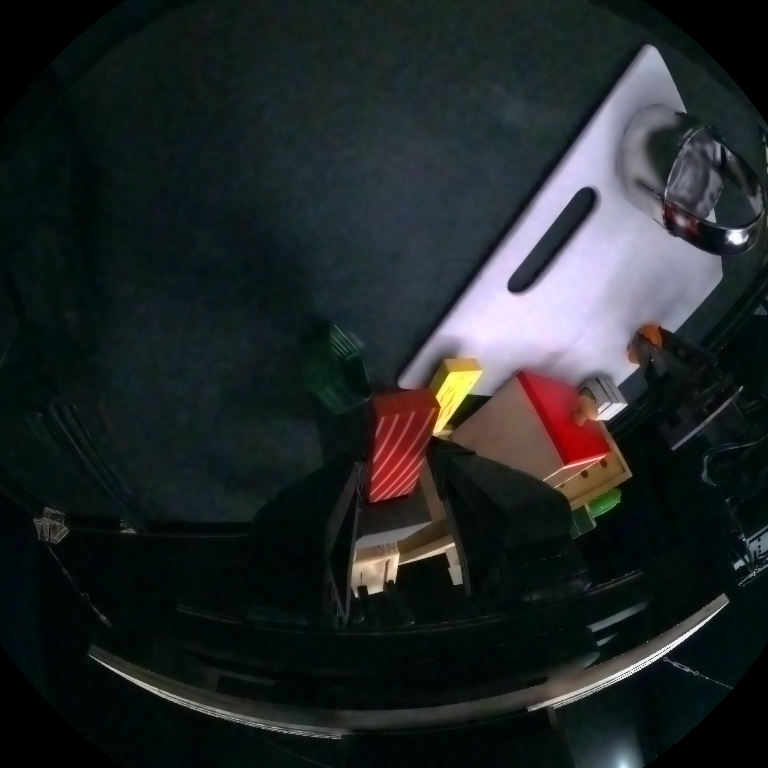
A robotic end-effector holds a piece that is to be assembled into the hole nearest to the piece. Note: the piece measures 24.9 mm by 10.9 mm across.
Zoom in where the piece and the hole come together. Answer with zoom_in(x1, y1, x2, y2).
zoom_in(320, 370, 510, 560)
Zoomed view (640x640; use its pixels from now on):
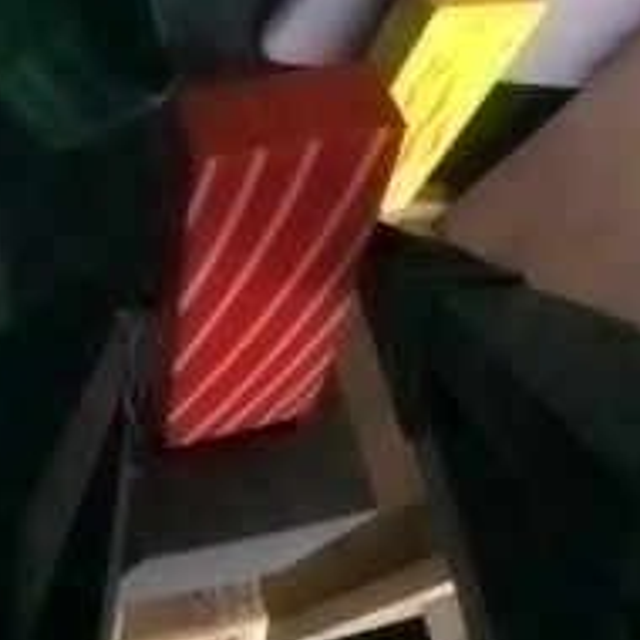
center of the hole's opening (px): (220, 411)
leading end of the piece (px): (230, 403)
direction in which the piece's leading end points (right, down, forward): [-0.07, 0.69, 0.72]
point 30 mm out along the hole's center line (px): (286, 339)
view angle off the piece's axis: 25.3°
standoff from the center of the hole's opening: 4 mm
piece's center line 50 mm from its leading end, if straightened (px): (359, 262)
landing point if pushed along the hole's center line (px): (223, 411)
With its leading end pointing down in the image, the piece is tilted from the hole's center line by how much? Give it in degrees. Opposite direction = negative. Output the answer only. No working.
+3.0
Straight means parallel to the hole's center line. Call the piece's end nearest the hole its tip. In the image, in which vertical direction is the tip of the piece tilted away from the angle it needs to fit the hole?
Down
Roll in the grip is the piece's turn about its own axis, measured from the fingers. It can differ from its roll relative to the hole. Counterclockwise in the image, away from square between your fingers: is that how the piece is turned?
Yes
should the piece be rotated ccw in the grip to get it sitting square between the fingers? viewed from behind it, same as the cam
no
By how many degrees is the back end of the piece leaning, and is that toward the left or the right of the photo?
14.0°, toward the left.
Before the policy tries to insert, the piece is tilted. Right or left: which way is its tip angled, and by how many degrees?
Right, 14.0 degrees
